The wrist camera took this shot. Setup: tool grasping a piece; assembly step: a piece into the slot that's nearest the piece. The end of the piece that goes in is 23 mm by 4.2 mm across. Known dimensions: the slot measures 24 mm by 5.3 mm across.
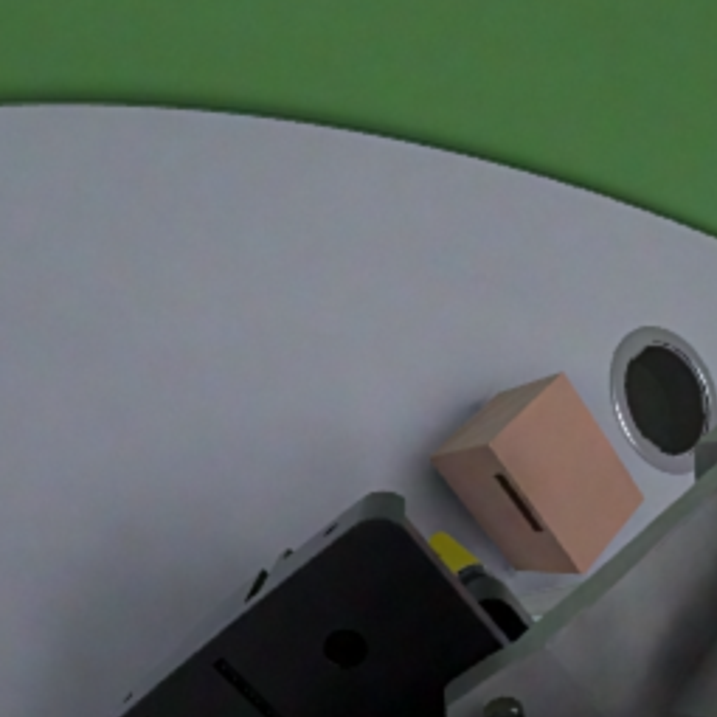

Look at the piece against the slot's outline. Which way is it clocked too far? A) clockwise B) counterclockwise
B
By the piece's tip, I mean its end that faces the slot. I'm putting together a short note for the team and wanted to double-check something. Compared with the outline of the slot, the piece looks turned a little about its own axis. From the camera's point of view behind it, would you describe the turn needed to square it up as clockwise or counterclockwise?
Clockwise
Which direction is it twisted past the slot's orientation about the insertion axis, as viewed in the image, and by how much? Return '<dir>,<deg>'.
counterclockwise,27
